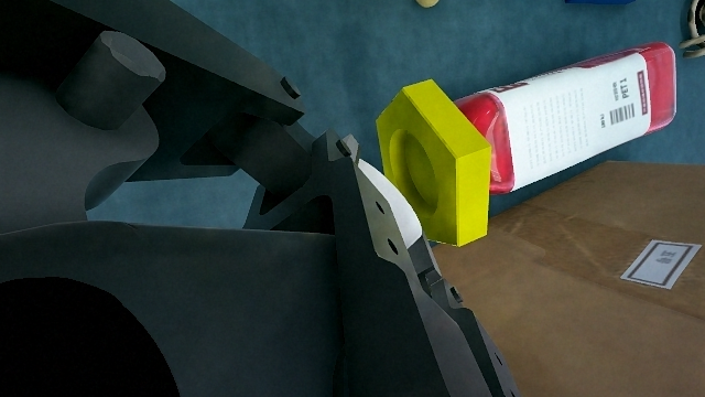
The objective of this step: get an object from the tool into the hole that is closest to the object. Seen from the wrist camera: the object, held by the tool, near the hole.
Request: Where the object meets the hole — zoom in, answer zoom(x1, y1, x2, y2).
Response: zoom(320, 70, 570, 320)
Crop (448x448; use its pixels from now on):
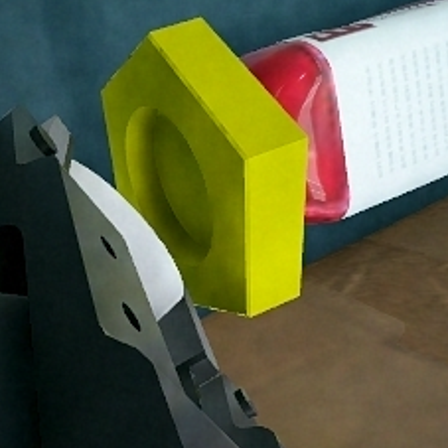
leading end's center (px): (112, 230)
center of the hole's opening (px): (163, 188)
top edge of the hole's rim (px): (135, 110)
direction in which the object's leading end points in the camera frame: [0.73, -0.65, 0.20]
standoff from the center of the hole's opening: 20.6 mm
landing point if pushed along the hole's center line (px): (193, 200)

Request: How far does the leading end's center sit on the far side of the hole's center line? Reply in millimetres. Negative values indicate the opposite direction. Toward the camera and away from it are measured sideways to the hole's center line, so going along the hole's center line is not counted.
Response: -13.1

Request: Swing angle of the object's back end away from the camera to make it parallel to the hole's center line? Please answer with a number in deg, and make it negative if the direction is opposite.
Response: +1

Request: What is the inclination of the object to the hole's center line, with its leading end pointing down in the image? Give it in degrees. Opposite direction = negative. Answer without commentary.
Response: -21

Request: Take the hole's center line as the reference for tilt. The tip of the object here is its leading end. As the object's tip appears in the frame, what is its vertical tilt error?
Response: Tip tilted up
